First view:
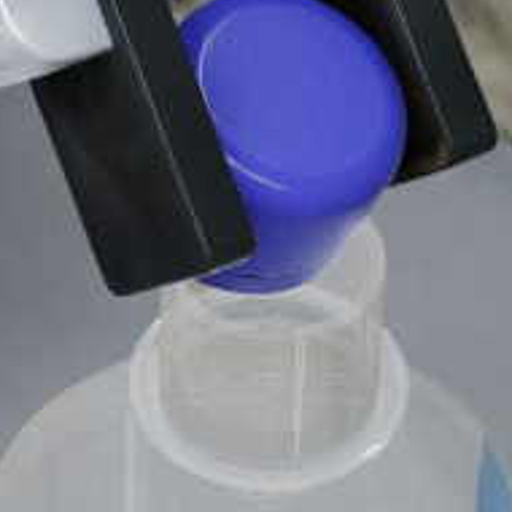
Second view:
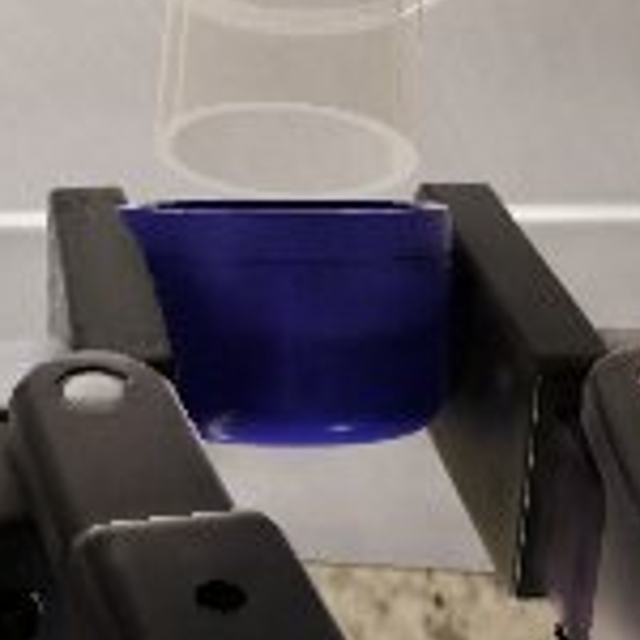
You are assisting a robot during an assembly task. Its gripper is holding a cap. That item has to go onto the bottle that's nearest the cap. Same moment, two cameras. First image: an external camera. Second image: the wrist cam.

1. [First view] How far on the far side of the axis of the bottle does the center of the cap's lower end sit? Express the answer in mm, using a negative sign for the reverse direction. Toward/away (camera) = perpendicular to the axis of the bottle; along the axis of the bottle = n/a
4.7
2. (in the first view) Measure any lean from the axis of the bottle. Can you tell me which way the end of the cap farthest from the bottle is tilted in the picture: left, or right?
Right
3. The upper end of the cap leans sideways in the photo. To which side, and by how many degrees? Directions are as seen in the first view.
Right, 20°
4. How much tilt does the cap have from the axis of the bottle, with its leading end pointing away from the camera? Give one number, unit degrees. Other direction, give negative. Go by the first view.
12
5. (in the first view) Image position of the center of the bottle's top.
(273, 258)
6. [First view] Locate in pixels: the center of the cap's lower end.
(229, 178)
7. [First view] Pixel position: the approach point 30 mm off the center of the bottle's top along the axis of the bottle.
(281, 69)
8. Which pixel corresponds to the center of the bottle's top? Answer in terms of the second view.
(283, 154)
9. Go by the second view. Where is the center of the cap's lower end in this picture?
(280, 205)
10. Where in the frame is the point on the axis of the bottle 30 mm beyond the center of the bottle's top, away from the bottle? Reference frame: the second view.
(262, 464)
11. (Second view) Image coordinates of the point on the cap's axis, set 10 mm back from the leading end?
(282, 315)
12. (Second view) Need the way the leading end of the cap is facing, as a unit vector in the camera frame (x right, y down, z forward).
[-0.01, -1.00, 0.04]
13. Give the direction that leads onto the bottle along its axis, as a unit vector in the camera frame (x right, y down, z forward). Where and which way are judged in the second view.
[0.12, -0.91, 0.40]
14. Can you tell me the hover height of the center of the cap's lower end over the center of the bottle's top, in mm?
7.8
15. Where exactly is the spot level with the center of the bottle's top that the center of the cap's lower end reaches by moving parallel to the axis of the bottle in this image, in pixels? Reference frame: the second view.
(285, 125)
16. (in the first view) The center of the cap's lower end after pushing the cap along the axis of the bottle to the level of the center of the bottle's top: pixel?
(228, 226)
